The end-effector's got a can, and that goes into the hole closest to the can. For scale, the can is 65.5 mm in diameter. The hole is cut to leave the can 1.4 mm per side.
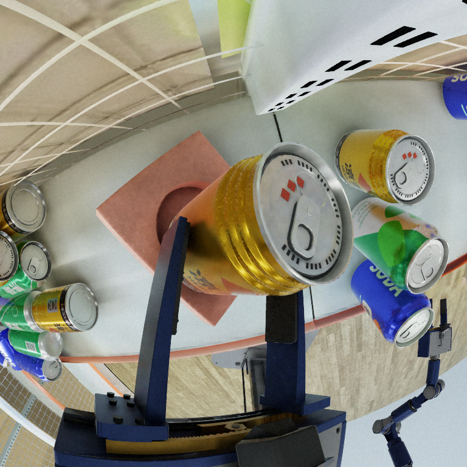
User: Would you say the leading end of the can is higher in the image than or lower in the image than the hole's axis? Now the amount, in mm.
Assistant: Lower, 15.4 mm

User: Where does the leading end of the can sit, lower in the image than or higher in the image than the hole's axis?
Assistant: Lower

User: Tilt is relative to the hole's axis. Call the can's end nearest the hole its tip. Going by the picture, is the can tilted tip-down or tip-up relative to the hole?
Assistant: tip-down

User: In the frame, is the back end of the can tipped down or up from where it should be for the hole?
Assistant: up

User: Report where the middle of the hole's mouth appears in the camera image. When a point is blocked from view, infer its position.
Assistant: (202, 226)

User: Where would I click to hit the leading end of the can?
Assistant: (210, 246)

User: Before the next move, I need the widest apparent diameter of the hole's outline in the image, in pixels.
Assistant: 95 px

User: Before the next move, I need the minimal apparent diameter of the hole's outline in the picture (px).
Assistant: 84 px

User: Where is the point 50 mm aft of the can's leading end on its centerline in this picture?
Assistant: (254, 231)

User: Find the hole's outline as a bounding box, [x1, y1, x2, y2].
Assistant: [156, 180, 242, 274]

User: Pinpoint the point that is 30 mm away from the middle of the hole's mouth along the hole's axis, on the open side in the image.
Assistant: (223, 218)

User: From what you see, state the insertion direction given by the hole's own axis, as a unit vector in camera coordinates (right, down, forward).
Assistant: [-0.54, 0.13, 0.83]

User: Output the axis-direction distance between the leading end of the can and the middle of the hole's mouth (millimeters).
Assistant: 5.0 mm

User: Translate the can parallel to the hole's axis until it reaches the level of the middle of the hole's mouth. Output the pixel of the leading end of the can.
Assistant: (207, 247)

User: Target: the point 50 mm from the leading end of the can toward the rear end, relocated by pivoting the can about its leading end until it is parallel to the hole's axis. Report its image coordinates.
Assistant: (255, 238)
